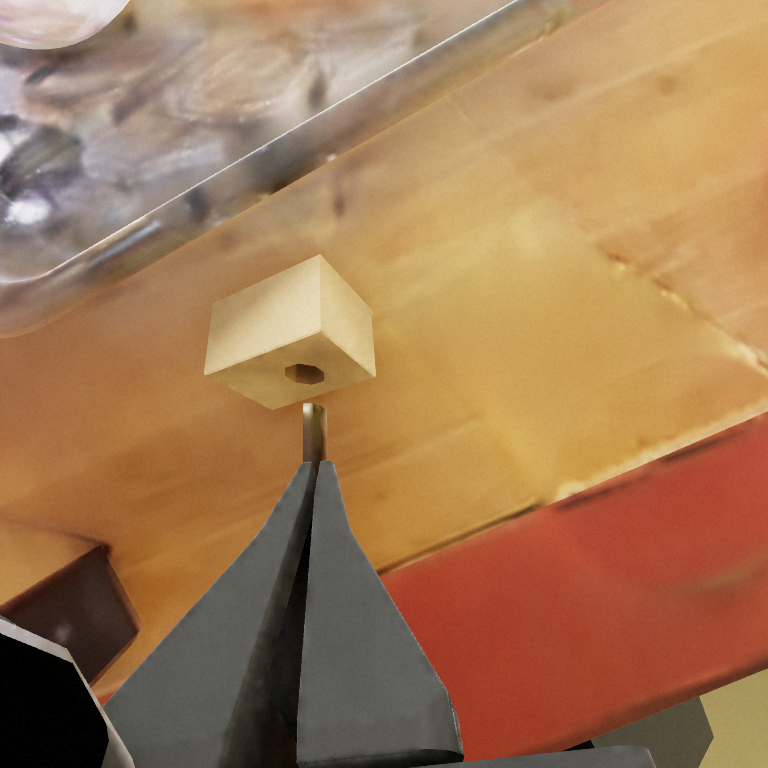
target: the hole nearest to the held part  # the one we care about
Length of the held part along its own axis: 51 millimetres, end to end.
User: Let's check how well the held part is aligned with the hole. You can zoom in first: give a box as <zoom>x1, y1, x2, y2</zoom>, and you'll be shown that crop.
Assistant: <zoom>270, 330, 440, 500</zoom>
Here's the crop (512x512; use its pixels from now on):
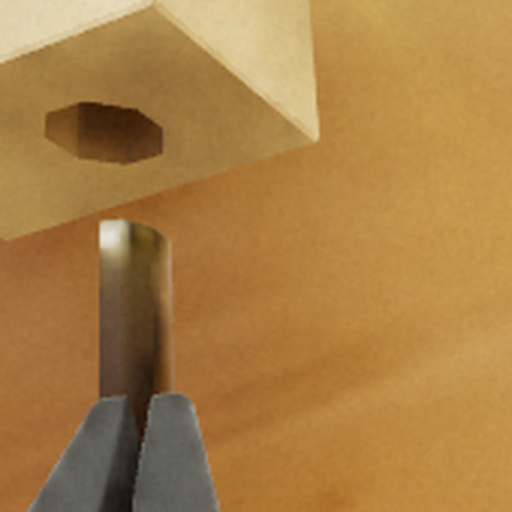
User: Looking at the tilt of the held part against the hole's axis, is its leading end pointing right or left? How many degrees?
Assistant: 0.1 degrees left
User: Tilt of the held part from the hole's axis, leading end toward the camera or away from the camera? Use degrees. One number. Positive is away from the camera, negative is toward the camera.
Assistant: 1.4
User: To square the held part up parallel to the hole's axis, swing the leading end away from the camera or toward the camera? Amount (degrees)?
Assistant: 1.4 degrees toward
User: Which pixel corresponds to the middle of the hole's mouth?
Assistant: (106, 134)
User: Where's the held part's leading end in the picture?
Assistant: (135, 232)
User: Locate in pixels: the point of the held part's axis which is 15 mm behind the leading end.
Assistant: (136, 363)
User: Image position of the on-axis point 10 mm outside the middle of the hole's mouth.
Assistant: (105, 214)
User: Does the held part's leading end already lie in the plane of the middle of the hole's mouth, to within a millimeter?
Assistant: no
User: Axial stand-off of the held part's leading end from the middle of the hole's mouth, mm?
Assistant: 12 mm
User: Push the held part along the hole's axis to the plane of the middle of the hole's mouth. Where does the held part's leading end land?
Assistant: (135, 133)
